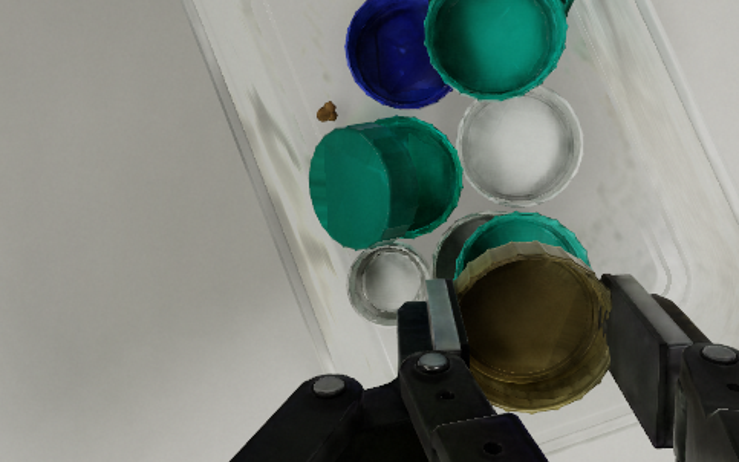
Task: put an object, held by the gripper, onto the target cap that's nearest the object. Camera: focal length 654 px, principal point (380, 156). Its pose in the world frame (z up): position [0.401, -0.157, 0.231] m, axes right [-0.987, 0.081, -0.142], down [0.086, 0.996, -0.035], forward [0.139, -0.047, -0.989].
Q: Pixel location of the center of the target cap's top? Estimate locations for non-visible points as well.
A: (523, 281)
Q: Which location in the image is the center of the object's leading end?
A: (523, 314)
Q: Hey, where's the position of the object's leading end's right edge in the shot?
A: (603, 312)
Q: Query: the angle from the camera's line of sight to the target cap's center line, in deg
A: 10
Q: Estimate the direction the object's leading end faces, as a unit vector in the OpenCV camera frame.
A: [0.02, -0.21, 0.98]
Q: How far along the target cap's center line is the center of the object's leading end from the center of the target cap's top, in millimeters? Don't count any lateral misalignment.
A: Can't tell exactly from nearly end-on: about 28 to 49 mm. A side view would help.
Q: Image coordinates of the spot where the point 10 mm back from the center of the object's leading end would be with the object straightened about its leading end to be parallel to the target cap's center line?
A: (526, 323)
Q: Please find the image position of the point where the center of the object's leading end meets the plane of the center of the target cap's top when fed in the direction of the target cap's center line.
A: (515, 292)
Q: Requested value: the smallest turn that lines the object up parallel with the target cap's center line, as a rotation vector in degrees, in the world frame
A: [15, 6, 0]
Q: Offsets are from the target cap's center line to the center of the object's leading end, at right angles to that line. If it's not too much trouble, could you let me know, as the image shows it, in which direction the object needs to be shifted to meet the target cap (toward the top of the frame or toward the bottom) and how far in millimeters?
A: Toward the top of the frame, 3.3 mm
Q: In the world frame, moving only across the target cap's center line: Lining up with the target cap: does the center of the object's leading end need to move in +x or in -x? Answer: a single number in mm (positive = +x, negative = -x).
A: -2.7
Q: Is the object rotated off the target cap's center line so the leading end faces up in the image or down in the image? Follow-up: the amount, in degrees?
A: 14° up
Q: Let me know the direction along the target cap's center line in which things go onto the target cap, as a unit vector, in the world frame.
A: [0.00, 0.00, -1.00]
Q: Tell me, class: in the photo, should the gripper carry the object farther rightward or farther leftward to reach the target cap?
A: It should carry it farther rightward.
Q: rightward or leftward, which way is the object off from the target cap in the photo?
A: leftward
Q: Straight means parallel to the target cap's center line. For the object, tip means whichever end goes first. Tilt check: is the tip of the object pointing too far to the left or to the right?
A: left
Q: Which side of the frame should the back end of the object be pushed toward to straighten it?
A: Left
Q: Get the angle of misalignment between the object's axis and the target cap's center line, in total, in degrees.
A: 16
